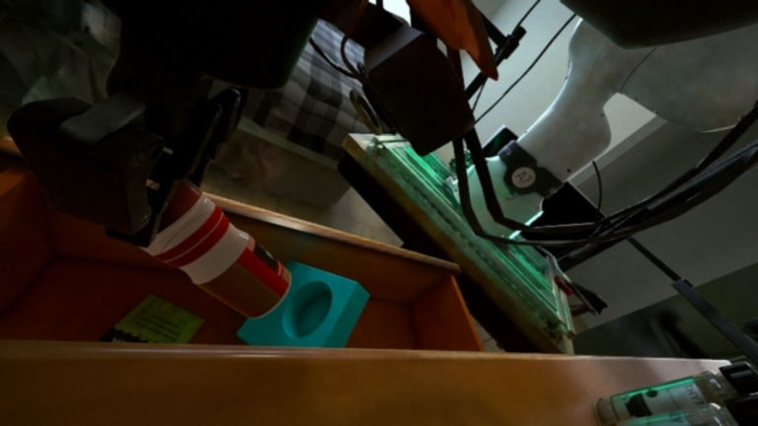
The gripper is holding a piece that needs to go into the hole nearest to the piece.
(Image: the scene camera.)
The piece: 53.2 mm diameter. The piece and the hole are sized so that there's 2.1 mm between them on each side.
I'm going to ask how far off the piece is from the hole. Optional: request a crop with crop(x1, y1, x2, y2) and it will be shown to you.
crop(80, 136, 370, 426)
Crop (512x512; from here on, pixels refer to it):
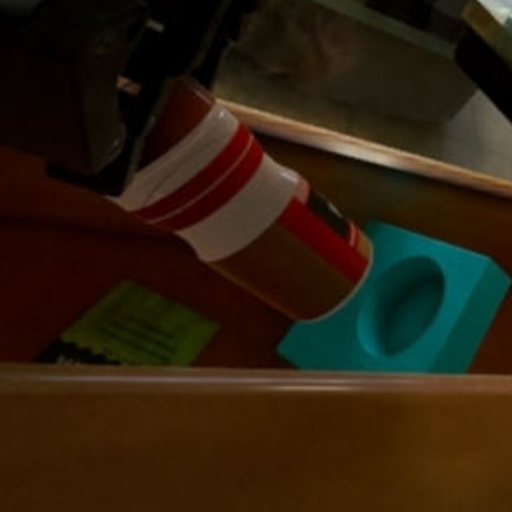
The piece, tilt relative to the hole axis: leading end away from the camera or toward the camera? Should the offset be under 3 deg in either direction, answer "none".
none
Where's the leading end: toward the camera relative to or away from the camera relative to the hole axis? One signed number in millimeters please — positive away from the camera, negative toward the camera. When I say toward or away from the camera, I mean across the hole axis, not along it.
+27
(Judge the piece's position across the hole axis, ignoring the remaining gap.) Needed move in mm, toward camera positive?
27 mm
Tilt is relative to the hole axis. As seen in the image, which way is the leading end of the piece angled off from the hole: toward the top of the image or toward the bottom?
bottom
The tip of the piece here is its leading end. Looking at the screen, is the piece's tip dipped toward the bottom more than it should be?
Yes
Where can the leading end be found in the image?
(334, 277)
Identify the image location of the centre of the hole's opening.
(400, 302)
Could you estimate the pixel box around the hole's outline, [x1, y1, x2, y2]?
[357, 255, 444, 356]
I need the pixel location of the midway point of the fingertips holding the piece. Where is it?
(139, 136)
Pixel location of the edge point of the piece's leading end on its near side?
(357, 294)
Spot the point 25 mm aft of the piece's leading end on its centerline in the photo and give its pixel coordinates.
(303, 253)
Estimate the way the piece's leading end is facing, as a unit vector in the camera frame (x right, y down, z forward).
[0.39, 0.70, 0.60]
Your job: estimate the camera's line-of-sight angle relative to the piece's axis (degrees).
55.3
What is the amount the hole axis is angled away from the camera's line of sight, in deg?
46.5
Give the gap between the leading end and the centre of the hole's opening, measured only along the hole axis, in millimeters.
27
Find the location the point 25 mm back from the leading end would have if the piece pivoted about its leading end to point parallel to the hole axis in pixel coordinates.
(301, 255)
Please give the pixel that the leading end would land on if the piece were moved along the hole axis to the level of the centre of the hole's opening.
(365, 298)
